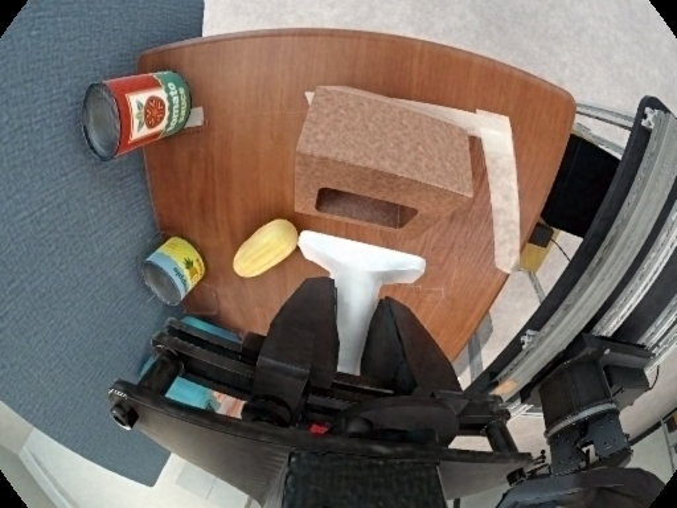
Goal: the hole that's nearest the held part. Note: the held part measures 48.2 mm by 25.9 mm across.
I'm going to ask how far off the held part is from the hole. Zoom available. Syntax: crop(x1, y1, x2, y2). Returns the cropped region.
crop(180, 70, 580, 470)
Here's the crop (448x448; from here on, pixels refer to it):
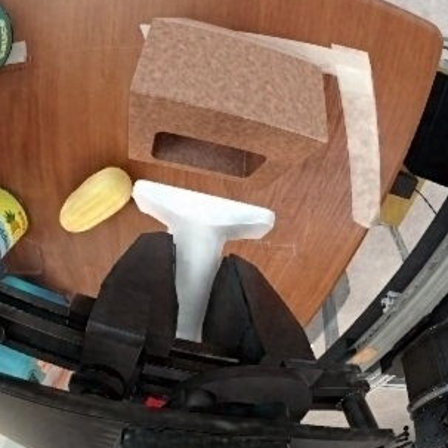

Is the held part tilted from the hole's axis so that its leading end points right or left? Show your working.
Leading end at x=204, y=205
30 mm back along its center line: x=183, y=287
If it were straight, that would be at x=191, y=289
The difference has a component of 8.0 px left
At about 2.95 px/mm, that's 8.0 / 2.95 = 2.7 mm
Its back end leans asin(2.7 / 30) = 5° that way, so its leading end points right
Final answer: right

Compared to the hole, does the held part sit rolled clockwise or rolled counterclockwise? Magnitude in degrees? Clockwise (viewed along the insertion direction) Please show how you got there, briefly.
Across its leading end, its midline runs from x=139, y=189 to x=268, y=220
Matched to the hole, that would run from x=139, y=185 to x=264, y=223
So it's rolled about 11° counterclockwise
Final answer: counterclockwise, 11 deg

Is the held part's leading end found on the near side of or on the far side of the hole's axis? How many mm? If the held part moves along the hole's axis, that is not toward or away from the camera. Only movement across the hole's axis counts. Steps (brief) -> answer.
Leading end at x=204, y=205, hole at x=206, y=156
Gap along the axis ≈ 32.8 mm
Pushed straight in, it lands at x=214, y=126
Its miss has a component of 31.0 px to the near side
Scale that way ≈ 1.08 px/mm
Offset = 31.0 / 1.08 = 28.7 mm
Final answer: near side, 28.7 mm

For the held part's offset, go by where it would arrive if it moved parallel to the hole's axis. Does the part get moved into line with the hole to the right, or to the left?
left

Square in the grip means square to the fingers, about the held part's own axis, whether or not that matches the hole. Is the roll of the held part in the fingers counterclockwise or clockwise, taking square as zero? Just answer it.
counterclockwise

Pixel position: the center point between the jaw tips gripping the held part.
x=188, y=270

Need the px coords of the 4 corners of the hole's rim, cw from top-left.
x=155, y=129, x=270, y=156, x=246, y=179, x=150, y=157
